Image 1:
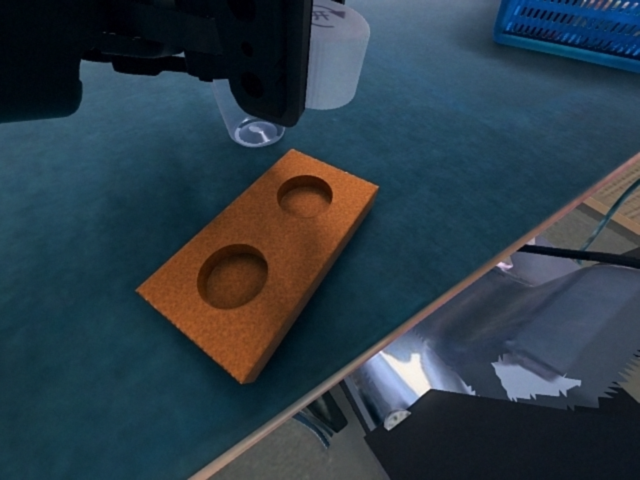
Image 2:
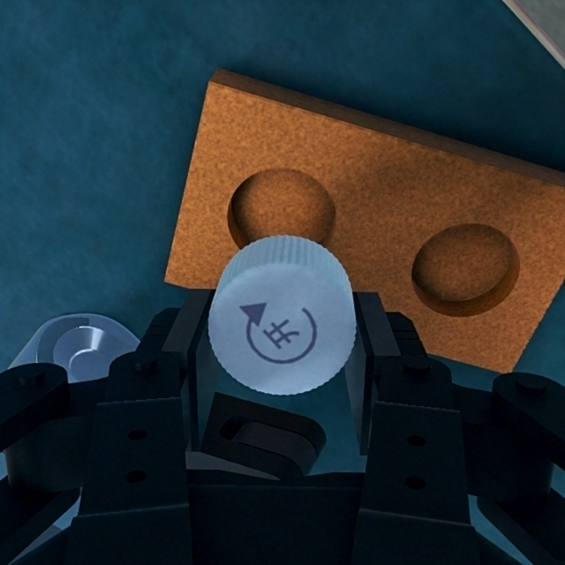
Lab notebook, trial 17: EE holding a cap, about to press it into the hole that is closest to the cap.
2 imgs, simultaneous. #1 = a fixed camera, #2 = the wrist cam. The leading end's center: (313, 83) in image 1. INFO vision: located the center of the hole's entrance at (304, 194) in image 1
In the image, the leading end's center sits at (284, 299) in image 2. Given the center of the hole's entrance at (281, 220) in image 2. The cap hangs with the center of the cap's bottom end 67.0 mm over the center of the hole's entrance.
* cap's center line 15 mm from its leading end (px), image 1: (318, 31)
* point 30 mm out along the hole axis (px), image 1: (301, 155)
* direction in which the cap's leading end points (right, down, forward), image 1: [-0.14, 0.46, 0.88]
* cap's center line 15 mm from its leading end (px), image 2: (282, 325)
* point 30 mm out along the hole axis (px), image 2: (276, 261)
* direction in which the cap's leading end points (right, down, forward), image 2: [0.04, -0.35, 0.94]
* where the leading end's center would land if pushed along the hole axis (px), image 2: (294, 194)
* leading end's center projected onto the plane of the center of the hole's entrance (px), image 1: (316, 202)
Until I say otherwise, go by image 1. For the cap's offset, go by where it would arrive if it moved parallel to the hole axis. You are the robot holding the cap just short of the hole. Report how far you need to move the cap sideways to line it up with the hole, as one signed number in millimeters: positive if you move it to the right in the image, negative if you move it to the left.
-7.1 mm
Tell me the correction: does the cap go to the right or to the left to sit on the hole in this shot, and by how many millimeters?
To the left, 7.1 millimeters
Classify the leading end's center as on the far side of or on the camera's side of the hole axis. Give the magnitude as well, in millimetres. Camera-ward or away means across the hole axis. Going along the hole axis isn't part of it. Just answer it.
camera's side, 7.4 mm
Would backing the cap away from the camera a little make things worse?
No
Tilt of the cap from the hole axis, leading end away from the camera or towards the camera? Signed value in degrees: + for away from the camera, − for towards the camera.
4
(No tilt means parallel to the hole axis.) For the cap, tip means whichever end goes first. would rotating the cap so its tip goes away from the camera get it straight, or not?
no
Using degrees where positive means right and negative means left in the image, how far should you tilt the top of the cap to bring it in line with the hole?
-8°
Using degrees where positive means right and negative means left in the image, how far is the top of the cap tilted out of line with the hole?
8°
